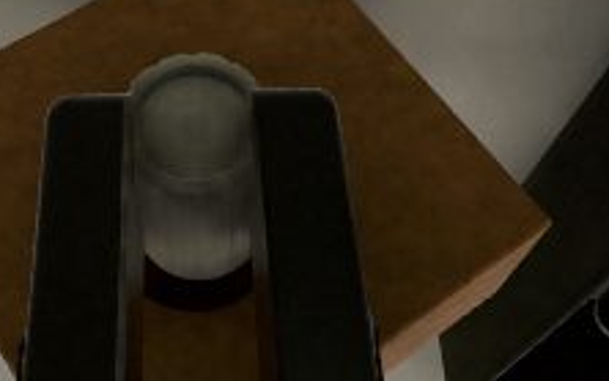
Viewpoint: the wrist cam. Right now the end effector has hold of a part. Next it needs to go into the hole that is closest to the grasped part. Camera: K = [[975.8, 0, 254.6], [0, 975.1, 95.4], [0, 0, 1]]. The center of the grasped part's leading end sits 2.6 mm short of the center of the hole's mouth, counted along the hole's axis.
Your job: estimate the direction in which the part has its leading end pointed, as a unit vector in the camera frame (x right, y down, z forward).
[-0.04, 0.40, 0.91]

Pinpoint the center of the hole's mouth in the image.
(195,227)

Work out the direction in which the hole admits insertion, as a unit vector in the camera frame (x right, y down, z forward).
[-0.05, 0.49, 0.87]

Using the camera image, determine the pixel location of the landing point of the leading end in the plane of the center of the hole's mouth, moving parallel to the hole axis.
(200,226)

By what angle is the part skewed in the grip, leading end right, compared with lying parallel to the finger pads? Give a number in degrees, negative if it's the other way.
1

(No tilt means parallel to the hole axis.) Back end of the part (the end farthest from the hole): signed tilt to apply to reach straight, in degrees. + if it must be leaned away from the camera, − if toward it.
6°

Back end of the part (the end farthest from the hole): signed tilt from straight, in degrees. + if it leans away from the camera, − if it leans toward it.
-6°

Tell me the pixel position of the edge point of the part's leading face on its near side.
(200,280)

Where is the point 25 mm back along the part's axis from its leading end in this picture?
(195,134)

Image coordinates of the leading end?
(200,217)

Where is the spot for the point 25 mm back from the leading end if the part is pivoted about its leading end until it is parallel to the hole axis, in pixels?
(199,107)
